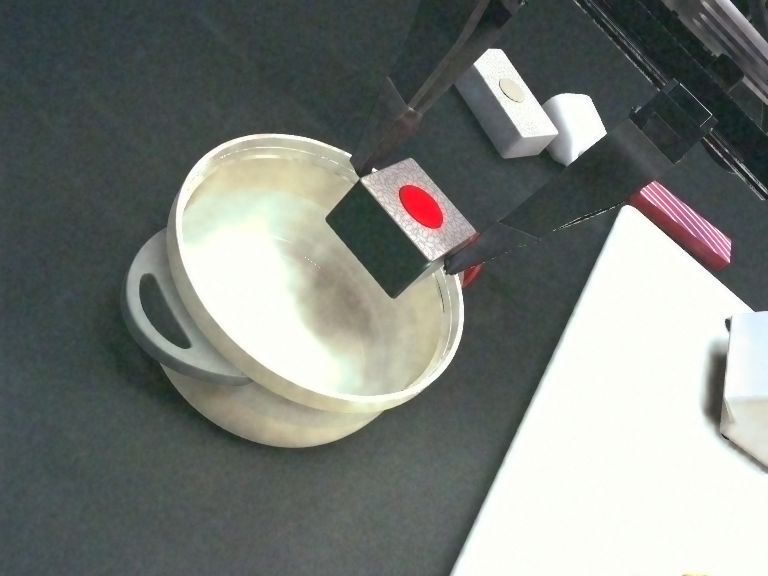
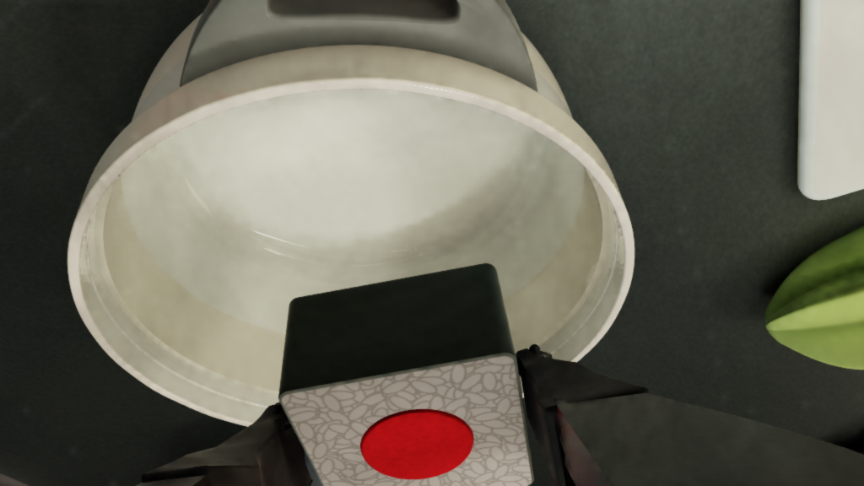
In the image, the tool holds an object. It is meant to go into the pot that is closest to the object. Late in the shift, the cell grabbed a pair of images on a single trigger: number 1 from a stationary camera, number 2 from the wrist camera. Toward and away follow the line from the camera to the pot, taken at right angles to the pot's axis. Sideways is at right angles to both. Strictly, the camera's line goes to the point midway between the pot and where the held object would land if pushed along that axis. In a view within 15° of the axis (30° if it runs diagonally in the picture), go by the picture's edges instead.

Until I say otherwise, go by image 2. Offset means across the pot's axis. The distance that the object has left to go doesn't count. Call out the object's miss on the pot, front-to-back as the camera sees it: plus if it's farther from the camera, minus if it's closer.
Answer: -8.7 mm

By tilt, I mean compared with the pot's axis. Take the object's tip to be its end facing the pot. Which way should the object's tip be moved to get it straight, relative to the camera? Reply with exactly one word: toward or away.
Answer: toward

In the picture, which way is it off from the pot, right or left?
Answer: right
